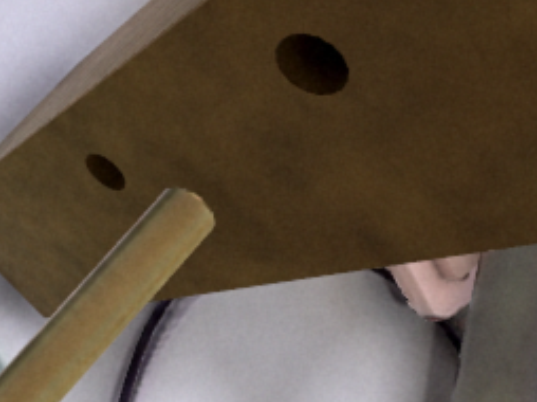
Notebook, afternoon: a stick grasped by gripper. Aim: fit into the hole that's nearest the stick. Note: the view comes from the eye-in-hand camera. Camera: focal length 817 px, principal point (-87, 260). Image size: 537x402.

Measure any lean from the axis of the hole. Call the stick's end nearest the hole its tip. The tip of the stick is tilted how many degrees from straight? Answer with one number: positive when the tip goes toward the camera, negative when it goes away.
+4.4°
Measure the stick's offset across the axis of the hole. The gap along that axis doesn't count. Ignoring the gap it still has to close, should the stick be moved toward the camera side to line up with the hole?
Yes
